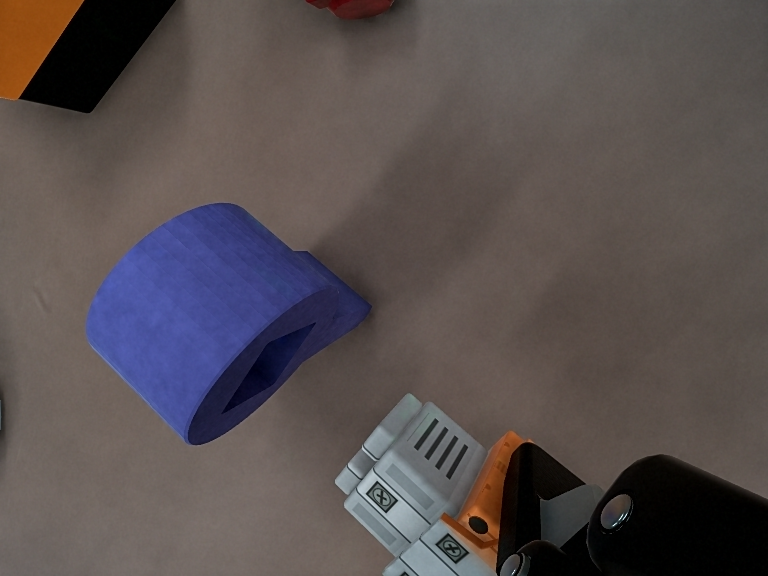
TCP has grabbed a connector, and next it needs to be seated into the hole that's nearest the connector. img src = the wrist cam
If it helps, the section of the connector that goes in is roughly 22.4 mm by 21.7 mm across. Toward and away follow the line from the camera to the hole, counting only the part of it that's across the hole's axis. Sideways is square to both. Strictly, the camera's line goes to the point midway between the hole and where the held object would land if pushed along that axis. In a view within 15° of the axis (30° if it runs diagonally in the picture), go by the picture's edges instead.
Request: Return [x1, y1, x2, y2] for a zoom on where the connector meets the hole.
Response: [60, 106, 530, 576]
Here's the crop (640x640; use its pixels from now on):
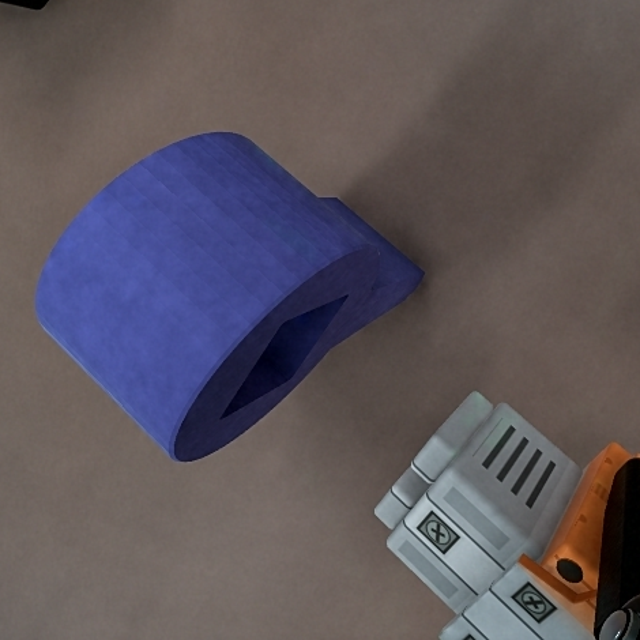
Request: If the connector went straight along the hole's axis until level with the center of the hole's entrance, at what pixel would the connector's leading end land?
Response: [298, 335]
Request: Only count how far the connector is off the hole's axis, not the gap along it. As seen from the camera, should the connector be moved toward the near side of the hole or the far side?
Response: far
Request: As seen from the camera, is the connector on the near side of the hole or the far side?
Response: near
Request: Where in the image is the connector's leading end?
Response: [423, 449]
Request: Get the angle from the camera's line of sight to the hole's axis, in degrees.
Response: 75°
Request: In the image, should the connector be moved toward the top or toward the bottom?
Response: Bottom
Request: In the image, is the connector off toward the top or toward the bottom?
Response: Top
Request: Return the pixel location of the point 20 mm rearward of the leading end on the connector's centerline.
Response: [515, 534]
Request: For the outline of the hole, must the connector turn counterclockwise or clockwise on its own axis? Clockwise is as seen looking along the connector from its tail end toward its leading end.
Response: clockwise
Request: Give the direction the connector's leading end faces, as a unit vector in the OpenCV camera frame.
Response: [-0.75, -0.63, 0.20]
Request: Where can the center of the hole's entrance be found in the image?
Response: [287, 354]
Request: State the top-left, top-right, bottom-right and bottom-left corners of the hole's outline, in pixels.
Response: [282, 322], [350, 293], [291, 379], [217, 422]
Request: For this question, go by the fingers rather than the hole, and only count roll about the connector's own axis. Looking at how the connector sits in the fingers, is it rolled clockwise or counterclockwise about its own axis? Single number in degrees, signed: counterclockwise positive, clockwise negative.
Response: 12
